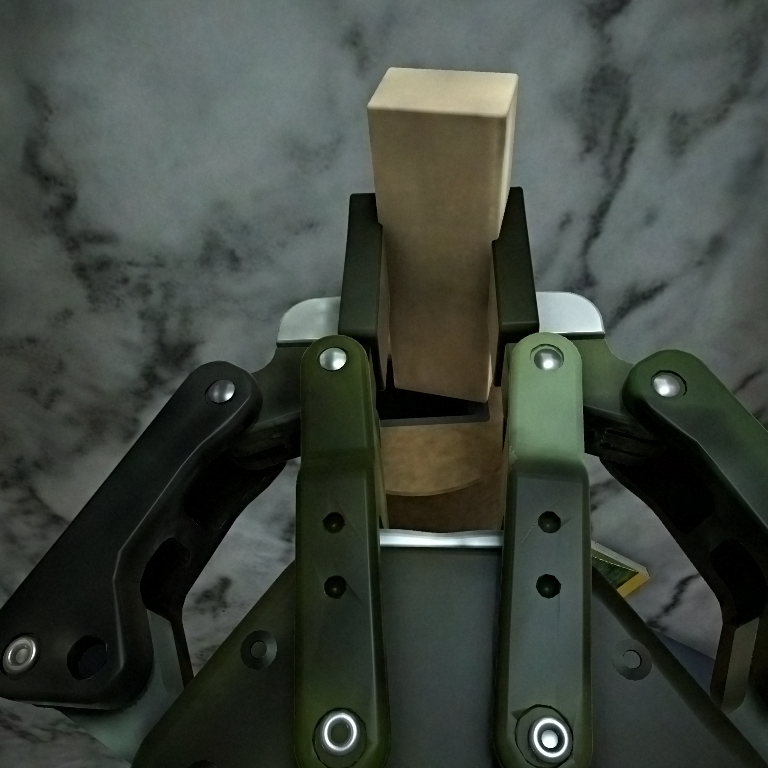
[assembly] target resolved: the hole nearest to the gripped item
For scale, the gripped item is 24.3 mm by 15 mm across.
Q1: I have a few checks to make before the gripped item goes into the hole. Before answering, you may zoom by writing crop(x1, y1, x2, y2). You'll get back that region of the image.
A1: crop(240, 50, 650, 460)
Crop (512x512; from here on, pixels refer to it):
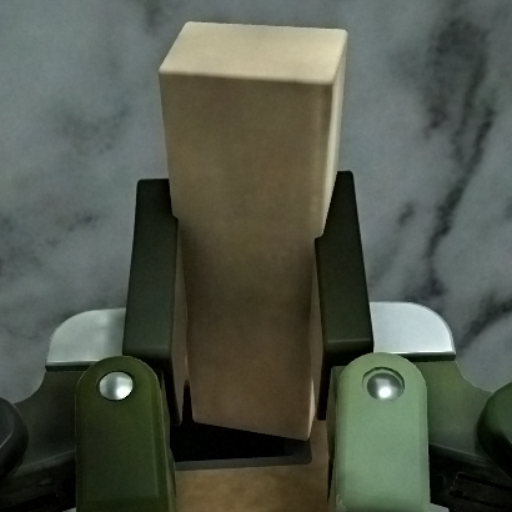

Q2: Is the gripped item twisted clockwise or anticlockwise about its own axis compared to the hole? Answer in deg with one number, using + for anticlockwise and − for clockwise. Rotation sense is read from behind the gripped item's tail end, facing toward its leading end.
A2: -16

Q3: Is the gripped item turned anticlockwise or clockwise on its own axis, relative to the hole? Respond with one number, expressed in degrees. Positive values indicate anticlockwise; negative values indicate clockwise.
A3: -16

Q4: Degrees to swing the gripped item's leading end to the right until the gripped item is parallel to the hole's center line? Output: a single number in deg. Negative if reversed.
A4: 0

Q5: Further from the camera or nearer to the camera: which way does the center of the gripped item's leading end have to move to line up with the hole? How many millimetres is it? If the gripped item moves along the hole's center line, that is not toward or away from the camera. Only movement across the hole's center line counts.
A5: Nearer, 1.3 mm

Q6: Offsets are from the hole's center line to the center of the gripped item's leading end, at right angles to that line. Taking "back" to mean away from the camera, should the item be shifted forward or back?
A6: forward

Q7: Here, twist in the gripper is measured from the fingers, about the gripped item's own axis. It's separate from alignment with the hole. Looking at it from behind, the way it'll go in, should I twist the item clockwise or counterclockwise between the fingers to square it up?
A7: counterclockwise

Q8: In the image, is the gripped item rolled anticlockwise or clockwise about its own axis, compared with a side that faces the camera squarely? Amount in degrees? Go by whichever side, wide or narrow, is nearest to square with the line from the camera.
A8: Clockwise, 13°
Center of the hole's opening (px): (219, 421)
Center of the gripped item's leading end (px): (257, 405)
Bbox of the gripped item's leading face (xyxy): [192, 372, 320, 442]
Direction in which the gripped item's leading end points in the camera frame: [0.08, 0.64, 0.76]
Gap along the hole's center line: 3.0 mm
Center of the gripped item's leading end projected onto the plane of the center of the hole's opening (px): (257, 415)
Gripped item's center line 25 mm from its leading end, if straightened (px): (255, 318)
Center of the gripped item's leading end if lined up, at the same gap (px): (219, 412)
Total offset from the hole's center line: 8.1 mm
